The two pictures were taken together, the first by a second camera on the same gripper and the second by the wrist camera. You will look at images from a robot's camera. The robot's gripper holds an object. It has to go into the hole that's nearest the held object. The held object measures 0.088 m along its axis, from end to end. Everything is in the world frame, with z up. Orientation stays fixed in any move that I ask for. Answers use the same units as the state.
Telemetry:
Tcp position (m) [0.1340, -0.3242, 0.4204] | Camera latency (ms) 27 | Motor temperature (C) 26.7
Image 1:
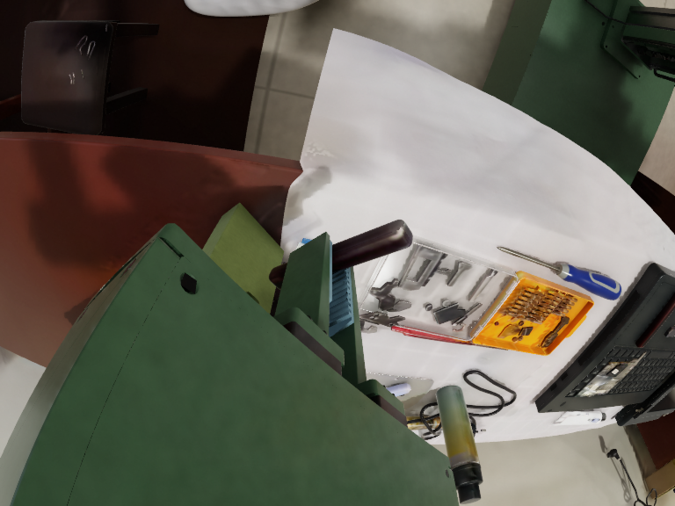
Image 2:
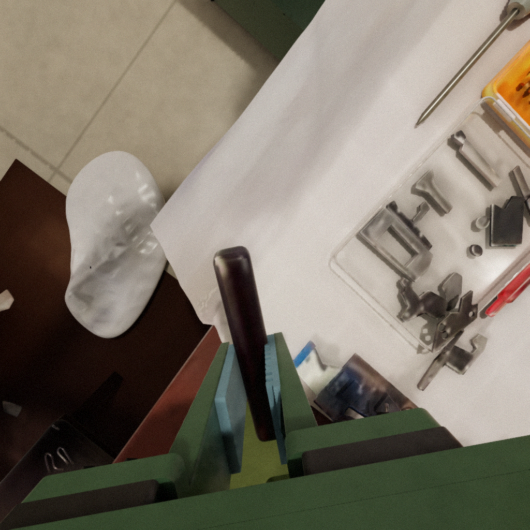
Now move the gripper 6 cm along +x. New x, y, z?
[0.1940, -0.3242, 0.4204]
